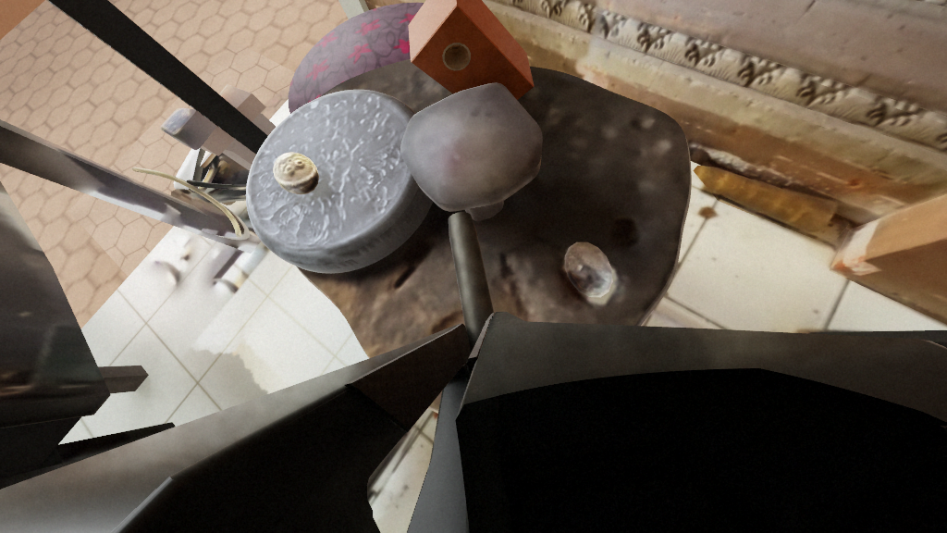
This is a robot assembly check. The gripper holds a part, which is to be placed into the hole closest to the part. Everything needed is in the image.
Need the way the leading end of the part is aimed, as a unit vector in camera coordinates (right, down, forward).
[-0.19, -0.92, 0.34]

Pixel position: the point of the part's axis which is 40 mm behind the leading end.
[481, 329]

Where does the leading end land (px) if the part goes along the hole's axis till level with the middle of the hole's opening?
[442, 59]

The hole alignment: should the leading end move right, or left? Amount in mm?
right, 6.2 mm

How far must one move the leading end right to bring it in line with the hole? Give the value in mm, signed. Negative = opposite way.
6.2

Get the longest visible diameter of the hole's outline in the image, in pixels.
25 px

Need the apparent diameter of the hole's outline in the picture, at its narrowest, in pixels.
24 px

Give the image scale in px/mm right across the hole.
2.3

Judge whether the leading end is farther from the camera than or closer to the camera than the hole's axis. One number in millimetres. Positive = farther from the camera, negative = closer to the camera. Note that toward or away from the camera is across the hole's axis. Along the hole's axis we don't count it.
0.4

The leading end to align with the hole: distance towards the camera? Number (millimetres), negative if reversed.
0.4

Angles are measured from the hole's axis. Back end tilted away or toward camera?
toward

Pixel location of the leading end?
[459, 218]

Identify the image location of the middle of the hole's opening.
[456, 57]

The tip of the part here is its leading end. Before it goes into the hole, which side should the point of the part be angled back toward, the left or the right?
It should be angled back toward the right.

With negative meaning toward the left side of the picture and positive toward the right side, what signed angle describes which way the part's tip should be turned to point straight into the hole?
+4.5°
